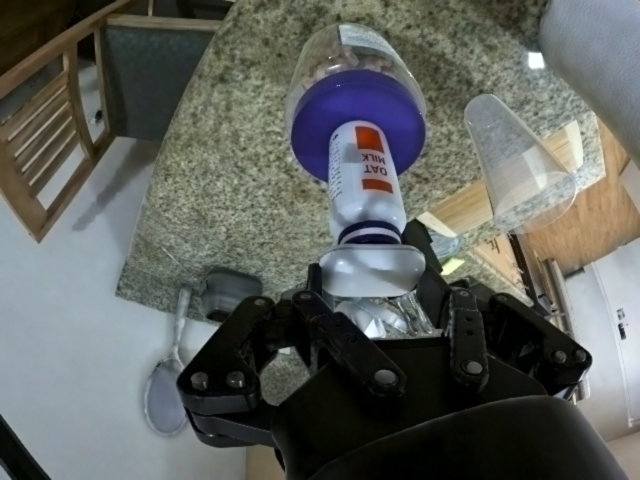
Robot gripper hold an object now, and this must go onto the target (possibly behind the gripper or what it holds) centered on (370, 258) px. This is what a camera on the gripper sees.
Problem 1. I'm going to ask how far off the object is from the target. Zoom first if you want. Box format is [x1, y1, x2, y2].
[310, 220, 440, 350]
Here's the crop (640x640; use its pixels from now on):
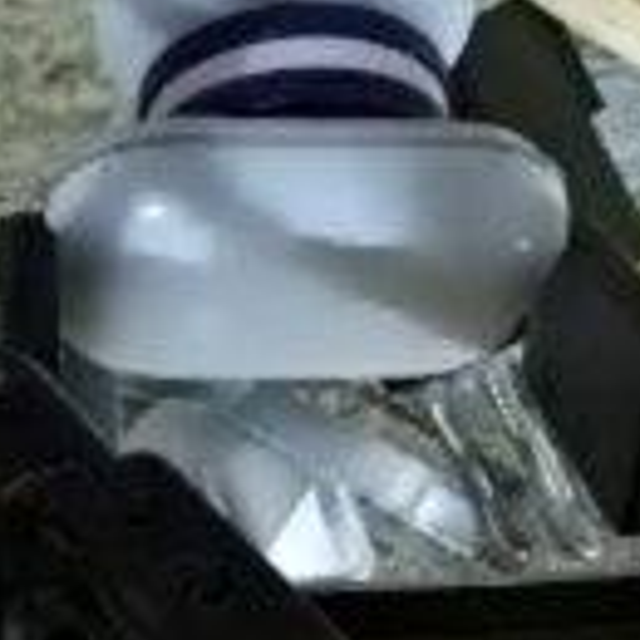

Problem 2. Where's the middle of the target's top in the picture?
(299, 188)

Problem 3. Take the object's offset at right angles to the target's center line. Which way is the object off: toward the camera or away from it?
Toward the camera, 2 mm.

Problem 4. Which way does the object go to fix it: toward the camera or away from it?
Away from the camera, 2 mm.

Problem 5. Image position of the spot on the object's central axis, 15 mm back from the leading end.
(303, 302)

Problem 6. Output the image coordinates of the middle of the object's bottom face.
(295, 188)

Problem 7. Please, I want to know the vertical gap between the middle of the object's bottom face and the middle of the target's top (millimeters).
1 mm

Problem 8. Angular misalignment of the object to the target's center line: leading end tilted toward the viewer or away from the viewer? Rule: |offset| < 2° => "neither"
neither

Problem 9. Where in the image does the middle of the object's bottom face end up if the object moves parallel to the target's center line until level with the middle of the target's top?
(295, 179)

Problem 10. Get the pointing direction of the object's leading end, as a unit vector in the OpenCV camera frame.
[0.02, -0.83, 0.55]
